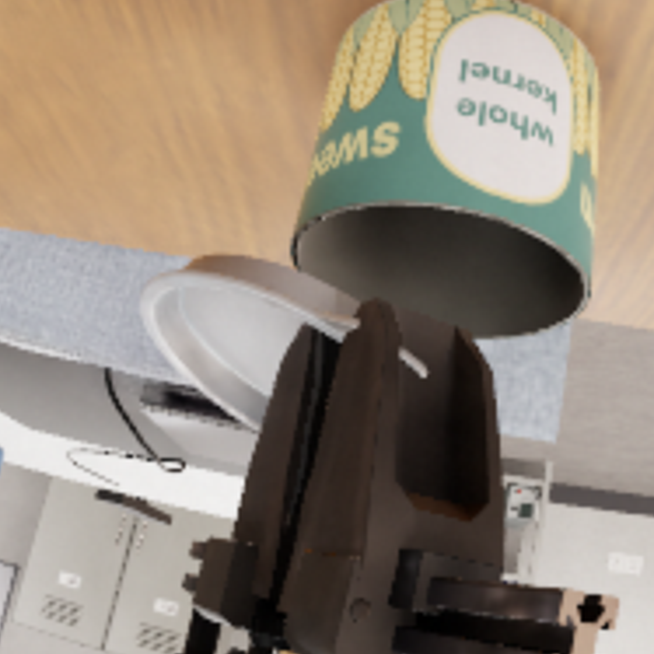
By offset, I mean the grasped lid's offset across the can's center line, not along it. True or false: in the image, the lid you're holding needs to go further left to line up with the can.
False
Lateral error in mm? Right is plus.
-23 mm
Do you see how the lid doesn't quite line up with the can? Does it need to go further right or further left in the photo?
It needs to go further right.
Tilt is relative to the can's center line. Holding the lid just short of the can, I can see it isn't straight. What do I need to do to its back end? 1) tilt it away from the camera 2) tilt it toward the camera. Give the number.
1
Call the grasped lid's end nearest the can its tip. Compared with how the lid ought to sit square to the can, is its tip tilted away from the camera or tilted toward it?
Away from the camera
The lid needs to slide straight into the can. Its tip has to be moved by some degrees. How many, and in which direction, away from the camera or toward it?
8 degrees, toward the camera.
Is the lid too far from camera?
No
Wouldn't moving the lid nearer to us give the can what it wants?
No
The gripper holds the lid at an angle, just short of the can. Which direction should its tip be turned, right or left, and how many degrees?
Left, 15 degrees
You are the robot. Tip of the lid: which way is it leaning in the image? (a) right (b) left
a
